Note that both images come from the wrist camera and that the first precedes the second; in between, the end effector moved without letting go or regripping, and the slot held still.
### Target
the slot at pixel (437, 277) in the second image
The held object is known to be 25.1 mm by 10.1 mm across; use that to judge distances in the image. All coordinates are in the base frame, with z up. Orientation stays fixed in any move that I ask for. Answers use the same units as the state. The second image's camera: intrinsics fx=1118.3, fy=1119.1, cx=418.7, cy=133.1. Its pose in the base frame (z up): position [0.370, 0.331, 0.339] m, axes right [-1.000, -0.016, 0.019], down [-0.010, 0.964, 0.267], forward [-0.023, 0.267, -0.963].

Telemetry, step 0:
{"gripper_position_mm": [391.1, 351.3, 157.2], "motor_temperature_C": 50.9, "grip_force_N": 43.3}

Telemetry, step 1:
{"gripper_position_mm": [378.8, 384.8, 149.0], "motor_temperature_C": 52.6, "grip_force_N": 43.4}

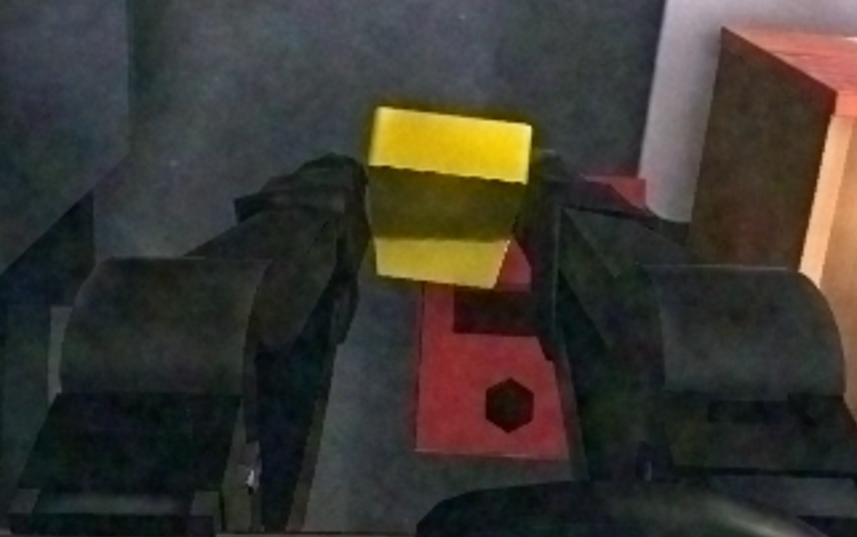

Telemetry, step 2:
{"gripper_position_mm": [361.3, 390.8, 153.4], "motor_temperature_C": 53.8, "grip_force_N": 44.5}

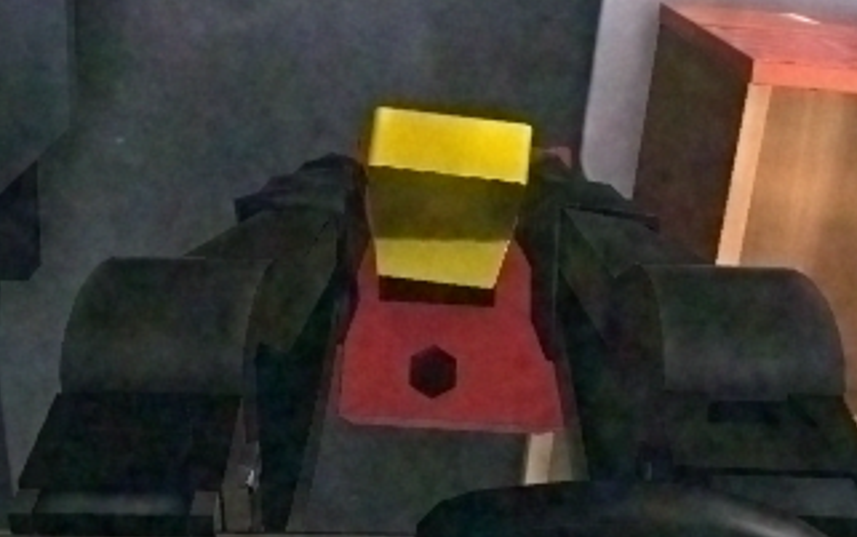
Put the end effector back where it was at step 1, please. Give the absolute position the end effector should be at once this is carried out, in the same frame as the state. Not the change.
[378.8, 384.8, 149.0]

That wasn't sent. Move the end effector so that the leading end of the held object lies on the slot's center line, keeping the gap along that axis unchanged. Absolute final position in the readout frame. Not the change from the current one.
[361.1, 390.6, 153.3]

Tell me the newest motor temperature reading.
53.8 C
